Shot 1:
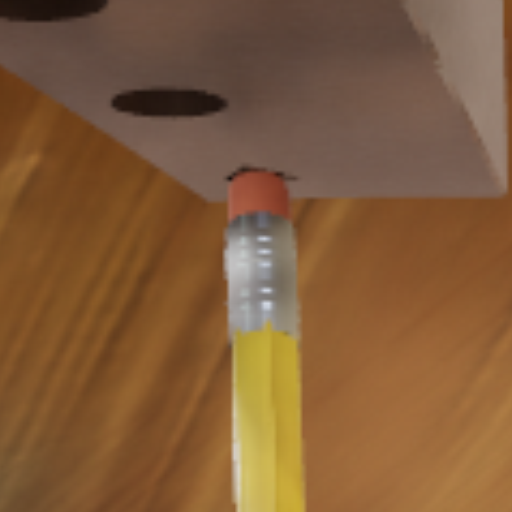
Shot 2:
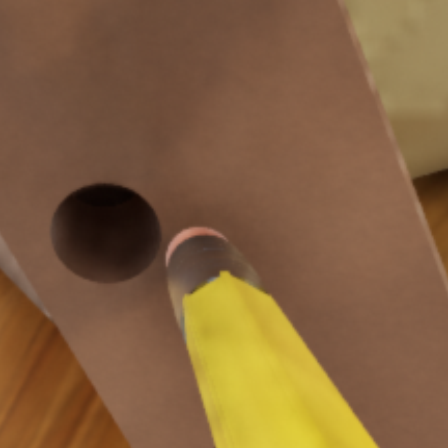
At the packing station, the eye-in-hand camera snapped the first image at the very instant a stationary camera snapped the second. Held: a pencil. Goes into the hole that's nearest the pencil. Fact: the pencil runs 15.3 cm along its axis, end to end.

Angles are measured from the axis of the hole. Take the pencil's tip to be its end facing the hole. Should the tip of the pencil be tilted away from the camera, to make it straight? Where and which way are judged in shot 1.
No

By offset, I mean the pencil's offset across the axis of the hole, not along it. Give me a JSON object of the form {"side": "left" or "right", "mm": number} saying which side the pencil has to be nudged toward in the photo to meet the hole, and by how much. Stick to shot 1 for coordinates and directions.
{"side": "left", "mm": 9.5}

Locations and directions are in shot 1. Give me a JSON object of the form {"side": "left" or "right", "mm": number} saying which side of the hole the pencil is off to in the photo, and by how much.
{"side": "right", "mm": 9.5}

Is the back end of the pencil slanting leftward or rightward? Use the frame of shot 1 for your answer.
It slants rightward.

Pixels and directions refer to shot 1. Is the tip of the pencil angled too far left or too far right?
Too far left
